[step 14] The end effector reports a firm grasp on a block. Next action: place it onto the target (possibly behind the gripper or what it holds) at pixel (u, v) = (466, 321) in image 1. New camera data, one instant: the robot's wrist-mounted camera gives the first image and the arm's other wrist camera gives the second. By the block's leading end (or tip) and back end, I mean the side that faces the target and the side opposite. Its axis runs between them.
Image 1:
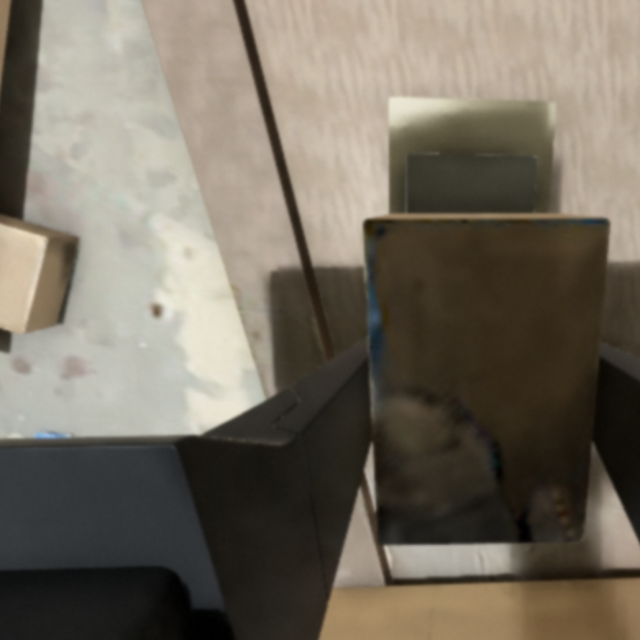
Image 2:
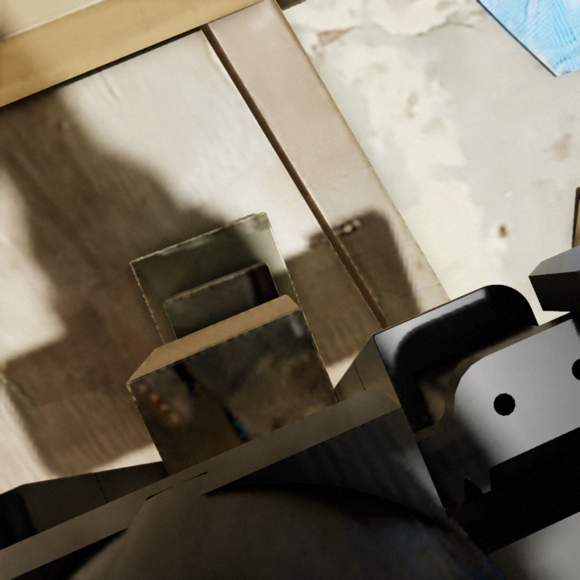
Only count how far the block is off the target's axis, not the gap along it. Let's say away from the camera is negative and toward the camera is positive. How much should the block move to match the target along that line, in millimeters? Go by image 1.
+3.0 mm

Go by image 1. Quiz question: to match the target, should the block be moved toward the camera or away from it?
Toward it
